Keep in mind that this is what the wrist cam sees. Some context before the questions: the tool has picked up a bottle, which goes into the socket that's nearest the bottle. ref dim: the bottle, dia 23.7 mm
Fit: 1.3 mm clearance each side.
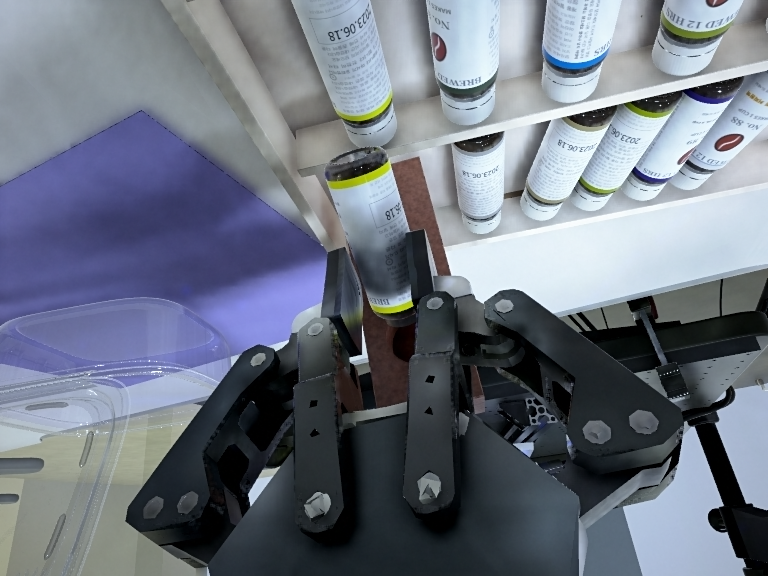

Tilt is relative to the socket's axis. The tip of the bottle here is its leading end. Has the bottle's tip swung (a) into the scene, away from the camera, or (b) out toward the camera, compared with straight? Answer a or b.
b
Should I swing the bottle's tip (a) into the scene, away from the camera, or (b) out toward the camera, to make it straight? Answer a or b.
a
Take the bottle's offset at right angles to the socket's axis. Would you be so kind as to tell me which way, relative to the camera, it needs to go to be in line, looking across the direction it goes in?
Toward the camera
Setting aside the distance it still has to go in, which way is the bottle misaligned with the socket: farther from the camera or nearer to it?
Farther
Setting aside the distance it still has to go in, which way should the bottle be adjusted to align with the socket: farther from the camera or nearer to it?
Nearer
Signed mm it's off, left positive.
2.0 mm
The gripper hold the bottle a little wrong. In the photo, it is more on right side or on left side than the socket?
Left side
